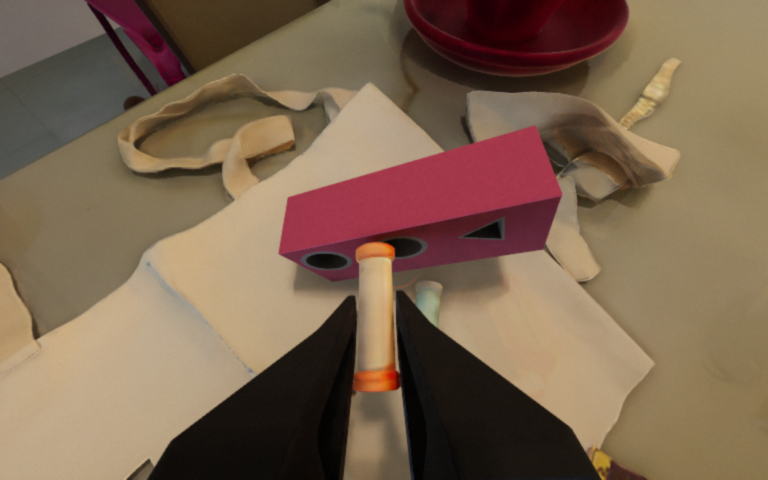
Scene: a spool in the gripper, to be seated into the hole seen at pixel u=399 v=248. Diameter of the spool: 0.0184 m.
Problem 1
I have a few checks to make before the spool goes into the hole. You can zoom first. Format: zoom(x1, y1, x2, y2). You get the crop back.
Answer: zoom(210, 130, 490, 410)
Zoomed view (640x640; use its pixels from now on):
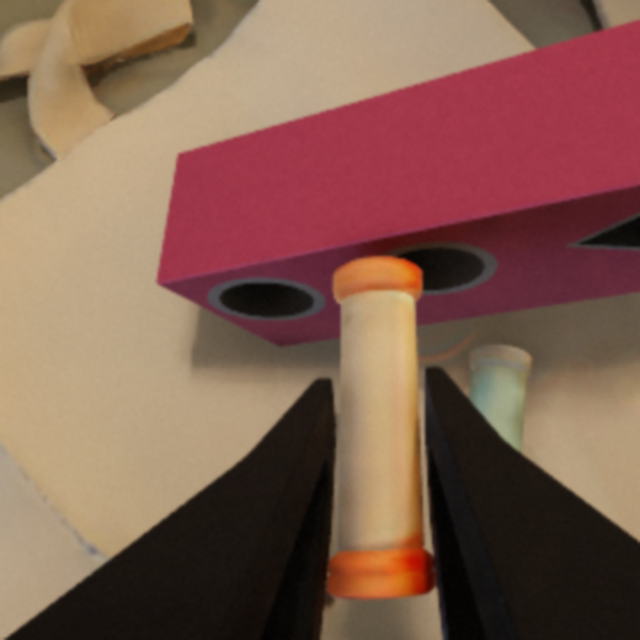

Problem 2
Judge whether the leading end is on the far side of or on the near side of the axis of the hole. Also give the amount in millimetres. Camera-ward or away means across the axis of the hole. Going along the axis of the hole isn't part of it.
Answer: 17 mm to the near side

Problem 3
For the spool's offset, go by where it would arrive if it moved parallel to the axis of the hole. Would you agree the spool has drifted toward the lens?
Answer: Yes

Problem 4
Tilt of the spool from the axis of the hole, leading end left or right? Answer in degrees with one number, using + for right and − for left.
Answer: 0

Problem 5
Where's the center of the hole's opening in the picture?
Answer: [432, 270]

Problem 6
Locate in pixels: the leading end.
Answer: [377, 271]

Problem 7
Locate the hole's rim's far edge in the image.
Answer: [431, 290]

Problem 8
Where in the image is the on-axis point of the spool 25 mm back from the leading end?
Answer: [379, 393]

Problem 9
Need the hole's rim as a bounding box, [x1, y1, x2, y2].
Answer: [381, 247, 484, 290]

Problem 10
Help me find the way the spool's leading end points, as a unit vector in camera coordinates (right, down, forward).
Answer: [-0.03, -0.91, 0.42]

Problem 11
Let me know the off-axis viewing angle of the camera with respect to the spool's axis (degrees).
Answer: 67

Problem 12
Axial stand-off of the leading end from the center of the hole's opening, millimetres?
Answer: 7 mm

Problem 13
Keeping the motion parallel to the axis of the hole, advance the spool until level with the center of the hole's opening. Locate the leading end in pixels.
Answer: [377, 240]

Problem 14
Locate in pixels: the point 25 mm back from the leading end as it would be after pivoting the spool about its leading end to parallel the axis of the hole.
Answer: [378, 392]

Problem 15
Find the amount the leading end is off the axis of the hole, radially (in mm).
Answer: 21
